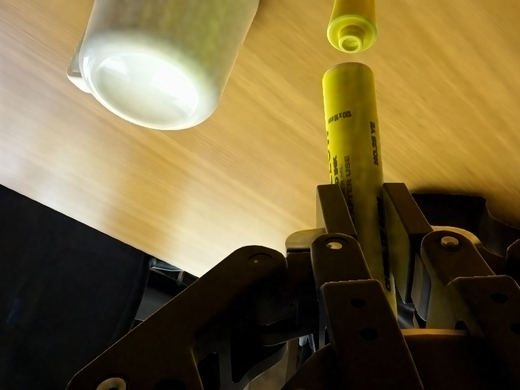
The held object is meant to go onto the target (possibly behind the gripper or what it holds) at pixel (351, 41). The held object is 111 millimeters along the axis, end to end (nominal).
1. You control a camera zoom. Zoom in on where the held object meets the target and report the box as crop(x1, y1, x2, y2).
crop(280, 10, 430, 160)
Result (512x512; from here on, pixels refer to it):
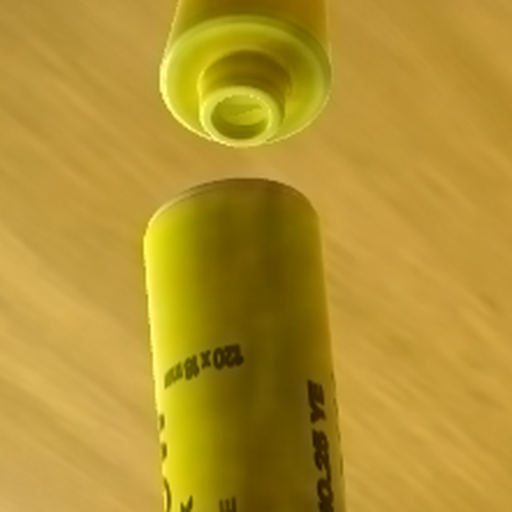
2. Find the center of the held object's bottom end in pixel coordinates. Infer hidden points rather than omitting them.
(230, 223)
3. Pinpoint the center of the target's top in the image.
(242, 105)
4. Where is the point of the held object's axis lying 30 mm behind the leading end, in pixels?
(252, 484)
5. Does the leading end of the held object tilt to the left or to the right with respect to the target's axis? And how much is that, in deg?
left, 9 degrees
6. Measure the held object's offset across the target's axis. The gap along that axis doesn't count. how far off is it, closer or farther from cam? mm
farther, 2 mm
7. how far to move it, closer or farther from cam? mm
closer, 2 mm
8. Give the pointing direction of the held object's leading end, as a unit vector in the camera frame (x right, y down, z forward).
[-0.02, -0.94, 0.35]
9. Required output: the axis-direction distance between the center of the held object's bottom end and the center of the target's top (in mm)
15 mm
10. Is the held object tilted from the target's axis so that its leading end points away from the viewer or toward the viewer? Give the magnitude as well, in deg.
toward, 11 degrees
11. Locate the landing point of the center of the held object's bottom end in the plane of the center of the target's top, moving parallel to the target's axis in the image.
(241, 119)
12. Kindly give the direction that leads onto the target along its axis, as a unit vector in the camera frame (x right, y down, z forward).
[0.16, -0.85, 0.50]
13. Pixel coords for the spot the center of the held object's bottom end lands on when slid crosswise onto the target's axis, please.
(232, 210)
